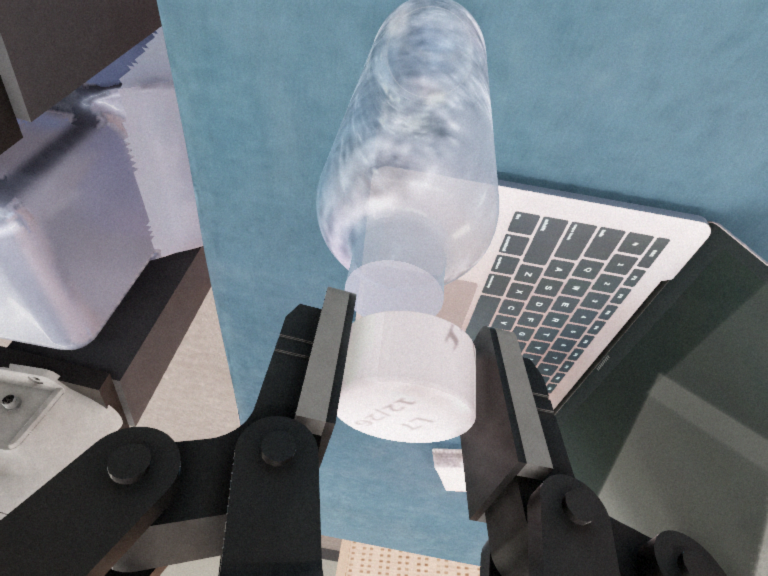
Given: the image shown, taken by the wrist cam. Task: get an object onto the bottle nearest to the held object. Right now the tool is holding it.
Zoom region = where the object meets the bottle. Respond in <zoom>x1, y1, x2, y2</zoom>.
<zoom>270, 200, 520, 450</zoom>
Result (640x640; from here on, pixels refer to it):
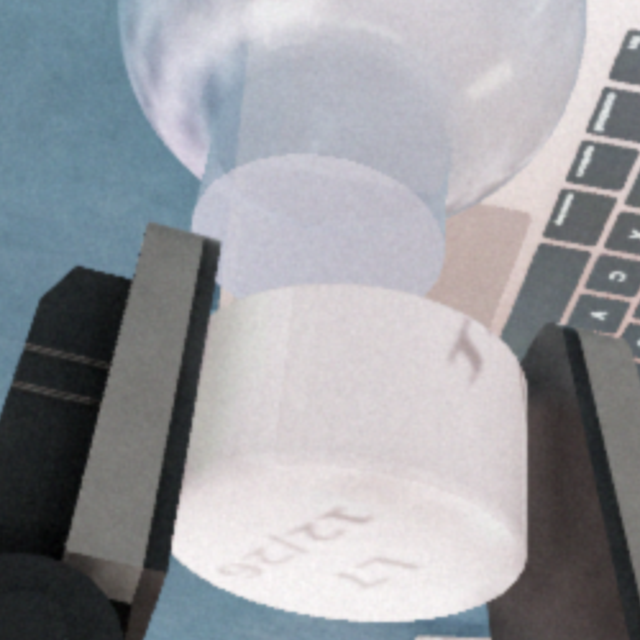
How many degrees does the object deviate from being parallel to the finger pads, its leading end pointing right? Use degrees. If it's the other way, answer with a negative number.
0
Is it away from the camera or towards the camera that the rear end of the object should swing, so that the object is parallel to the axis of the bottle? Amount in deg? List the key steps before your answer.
If it were straight, the object would be seen about 55° from end-on
It's seen about 59° from end-on
Its rear end leans 59 - 55 = 4° away from the camera, so its leading end points towards the camera
=> Towards, 4°
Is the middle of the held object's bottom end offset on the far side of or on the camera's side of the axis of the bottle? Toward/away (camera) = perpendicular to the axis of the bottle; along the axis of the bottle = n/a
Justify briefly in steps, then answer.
Leading end at [352, 382], bottle at [316, 246]
Gap along the axis ≈ 15.0 mm
Pushed straight on, it lands at [367, 263]
Its miss has a component of 9.6 px away from the camera
Scale that way ≈ 6.43 px/mm
Offset = 9.6 / 6.43 = 1.5 mm
=> Far side
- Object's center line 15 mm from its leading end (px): [337, 531]
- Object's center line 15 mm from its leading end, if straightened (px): [335, 525]
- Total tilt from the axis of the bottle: 4°
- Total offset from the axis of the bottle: 5.7 mm
